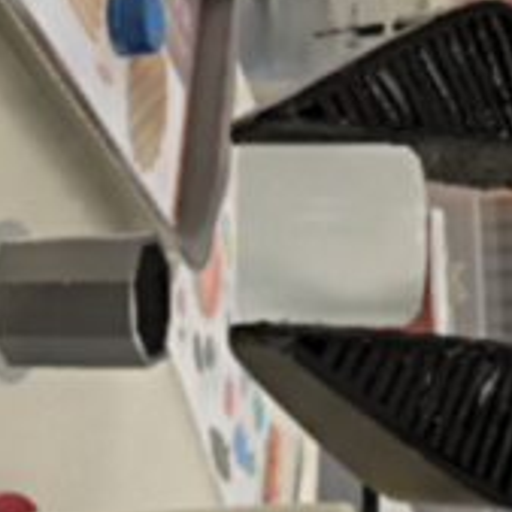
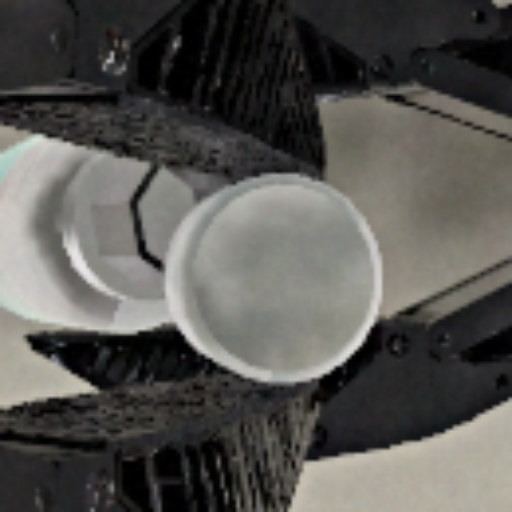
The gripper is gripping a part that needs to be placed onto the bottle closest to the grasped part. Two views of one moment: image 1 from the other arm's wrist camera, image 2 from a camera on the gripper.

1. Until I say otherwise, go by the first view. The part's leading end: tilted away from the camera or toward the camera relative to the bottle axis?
toward

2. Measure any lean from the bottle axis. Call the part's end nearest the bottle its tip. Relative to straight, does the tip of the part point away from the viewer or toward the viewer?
toward

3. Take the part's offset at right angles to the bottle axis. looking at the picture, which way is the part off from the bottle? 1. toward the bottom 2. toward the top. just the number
2

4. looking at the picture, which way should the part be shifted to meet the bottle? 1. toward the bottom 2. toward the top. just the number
1

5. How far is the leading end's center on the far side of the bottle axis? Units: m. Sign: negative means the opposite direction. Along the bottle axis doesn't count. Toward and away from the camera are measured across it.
-0.0033
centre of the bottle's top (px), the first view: [153, 300]
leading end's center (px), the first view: [238, 235]
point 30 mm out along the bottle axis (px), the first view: [344, 296]
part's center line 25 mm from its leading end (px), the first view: [405, 235]
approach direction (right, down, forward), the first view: [-0.97, 0.04, 0.25]
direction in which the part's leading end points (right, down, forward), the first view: [-1.00, 0.00, 0.03]
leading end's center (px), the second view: [254, 277]
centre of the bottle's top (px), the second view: [194, 215]
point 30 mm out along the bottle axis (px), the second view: [265, 209]
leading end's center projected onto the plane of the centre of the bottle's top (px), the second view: [220, 276]
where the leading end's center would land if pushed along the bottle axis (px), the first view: [144, 238]

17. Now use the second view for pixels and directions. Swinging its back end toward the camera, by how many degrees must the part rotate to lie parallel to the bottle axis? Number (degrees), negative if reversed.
-12.7

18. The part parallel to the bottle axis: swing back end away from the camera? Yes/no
yes
